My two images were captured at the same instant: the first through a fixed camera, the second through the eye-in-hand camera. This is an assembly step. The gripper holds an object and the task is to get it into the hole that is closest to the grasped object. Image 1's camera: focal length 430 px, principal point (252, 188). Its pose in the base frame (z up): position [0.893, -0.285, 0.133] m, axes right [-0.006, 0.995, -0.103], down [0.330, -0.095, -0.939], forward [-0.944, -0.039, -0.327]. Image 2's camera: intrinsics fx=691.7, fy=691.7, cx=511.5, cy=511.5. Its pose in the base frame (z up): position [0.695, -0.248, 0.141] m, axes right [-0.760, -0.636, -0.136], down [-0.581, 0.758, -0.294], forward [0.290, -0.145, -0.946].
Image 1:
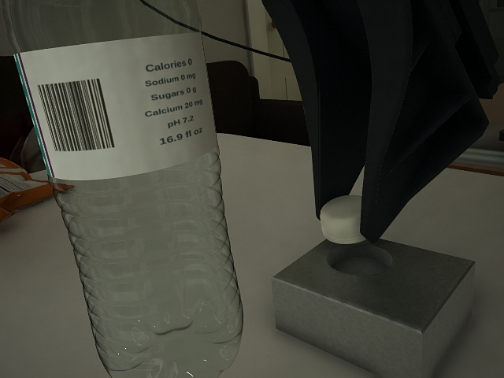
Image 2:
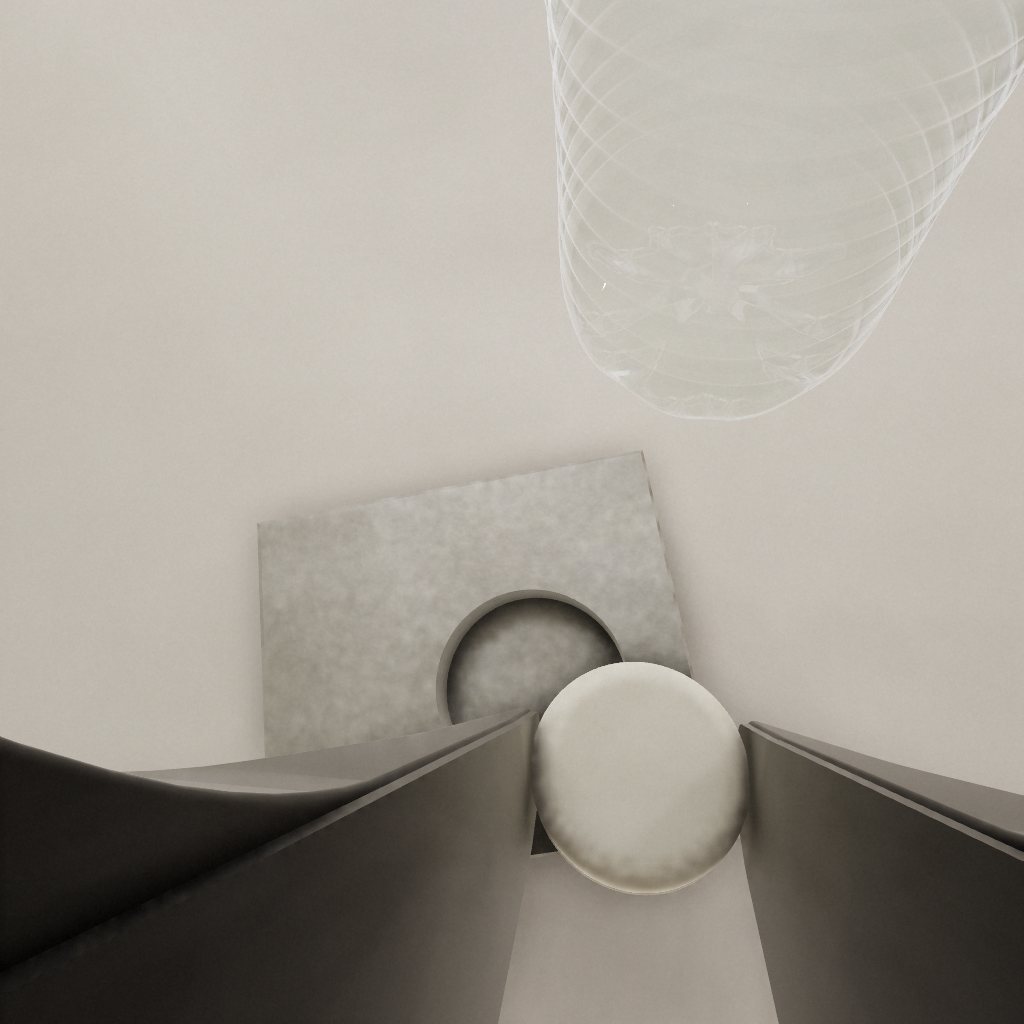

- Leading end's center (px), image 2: (635, 778)
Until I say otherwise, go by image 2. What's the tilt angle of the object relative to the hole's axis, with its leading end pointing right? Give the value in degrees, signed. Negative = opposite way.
0
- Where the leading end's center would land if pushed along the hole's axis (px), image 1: (350, 239)
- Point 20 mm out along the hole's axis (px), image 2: (513, 676)
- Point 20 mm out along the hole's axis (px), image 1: (357, 220)
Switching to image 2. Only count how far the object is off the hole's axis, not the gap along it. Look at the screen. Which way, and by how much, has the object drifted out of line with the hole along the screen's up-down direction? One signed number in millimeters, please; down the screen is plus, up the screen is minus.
+13.2 mm
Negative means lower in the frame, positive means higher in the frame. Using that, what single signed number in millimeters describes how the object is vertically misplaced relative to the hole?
-13.2 mm
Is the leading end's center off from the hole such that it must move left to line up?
Yes
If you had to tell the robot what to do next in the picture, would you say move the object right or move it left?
I'd say move it left.
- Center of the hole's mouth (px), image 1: (358, 258)
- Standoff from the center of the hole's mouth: 6.9 mm
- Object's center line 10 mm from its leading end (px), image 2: (637, 767)
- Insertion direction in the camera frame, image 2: [0.14, 0.29, 0.95]
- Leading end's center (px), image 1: (350, 227)
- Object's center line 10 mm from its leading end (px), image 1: (346, 211)
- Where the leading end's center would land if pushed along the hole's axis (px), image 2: (634, 775)
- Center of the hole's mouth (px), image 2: (530, 685)
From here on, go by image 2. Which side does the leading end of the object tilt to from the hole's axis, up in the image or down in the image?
Down
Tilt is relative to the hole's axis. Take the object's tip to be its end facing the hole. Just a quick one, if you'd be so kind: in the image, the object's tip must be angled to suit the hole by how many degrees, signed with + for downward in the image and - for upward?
-11°
